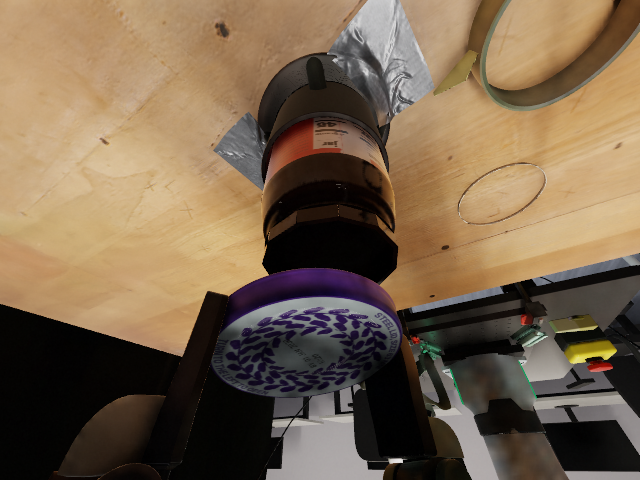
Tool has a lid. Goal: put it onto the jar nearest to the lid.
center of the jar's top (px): [330, 266]
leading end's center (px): [307, 333]
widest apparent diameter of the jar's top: 136 px
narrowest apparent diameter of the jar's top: 81 px
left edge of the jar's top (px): [262, 267]
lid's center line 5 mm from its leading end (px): [308, 346]
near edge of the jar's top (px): [332, 216]
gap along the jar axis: 2.9 cm
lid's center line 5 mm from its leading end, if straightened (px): [306, 347]
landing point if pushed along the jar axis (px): [308, 268]
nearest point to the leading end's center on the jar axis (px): [333, 331]
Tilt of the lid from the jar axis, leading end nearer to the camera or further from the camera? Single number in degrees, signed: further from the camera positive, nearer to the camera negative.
11
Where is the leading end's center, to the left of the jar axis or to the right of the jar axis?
left
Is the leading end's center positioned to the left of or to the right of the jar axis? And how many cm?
left, 1.0 cm
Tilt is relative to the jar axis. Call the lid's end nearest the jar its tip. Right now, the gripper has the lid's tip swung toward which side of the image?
Left
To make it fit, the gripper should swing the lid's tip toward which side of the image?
Right
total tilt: 13°
